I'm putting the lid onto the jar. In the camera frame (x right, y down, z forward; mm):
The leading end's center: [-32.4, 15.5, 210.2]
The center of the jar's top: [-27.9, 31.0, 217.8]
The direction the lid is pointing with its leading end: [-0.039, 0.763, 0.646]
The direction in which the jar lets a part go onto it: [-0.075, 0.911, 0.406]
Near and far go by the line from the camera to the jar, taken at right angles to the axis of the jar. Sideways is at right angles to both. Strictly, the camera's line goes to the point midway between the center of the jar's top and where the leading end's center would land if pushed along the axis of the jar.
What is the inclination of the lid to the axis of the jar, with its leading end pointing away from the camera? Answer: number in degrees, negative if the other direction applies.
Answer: 16
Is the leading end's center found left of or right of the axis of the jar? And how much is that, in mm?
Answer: 6 mm left
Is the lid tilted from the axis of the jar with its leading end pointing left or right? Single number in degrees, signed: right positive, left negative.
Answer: 4
